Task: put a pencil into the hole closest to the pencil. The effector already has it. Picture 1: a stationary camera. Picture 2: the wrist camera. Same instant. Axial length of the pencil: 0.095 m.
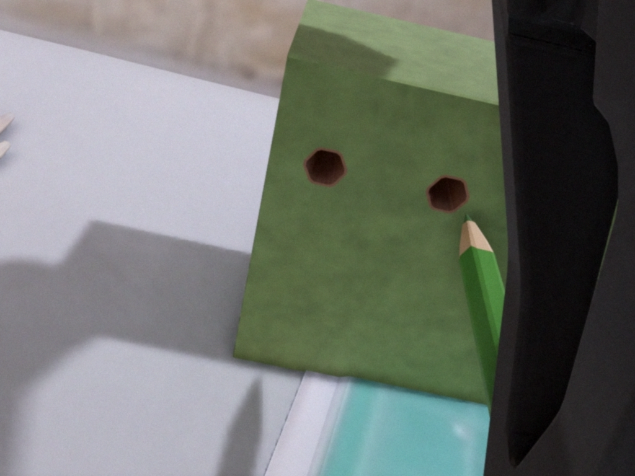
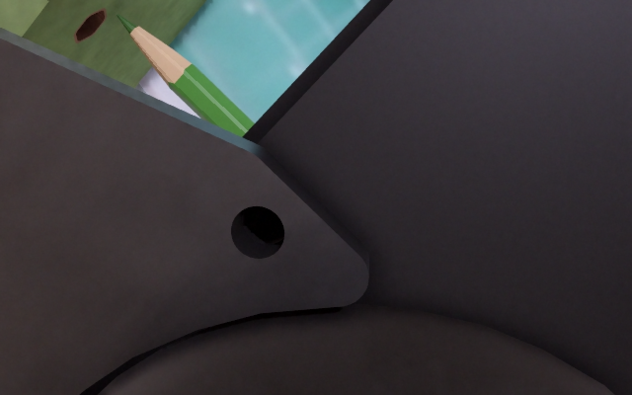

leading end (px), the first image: (466, 214)
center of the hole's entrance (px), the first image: (447, 194)
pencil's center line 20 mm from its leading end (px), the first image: (477, 262)
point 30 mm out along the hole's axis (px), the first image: (462, 269)
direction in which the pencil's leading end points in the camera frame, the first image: [0.08, -0.53, 0.85]
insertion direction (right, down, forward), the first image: [0.07, -0.54, 0.84]
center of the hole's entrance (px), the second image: (90, 25)
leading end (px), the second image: (117, 14)
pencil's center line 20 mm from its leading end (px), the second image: (182, 76)
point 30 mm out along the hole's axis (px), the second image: (190, 118)
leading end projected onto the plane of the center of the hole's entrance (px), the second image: (111, 8)
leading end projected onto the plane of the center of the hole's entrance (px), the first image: (465, 210)
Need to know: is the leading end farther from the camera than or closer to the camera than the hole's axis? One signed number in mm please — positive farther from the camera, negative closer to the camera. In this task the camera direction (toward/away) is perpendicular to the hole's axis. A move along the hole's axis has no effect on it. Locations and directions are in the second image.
+2
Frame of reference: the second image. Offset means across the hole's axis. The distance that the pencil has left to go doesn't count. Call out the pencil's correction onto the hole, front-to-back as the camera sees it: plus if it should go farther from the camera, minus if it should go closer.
-2 mm
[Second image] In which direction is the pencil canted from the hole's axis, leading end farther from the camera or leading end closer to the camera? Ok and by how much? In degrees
1° farther
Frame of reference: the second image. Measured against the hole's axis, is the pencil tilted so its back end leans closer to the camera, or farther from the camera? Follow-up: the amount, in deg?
1° closer
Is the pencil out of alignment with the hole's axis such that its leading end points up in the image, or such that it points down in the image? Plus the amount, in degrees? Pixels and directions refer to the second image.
1° up
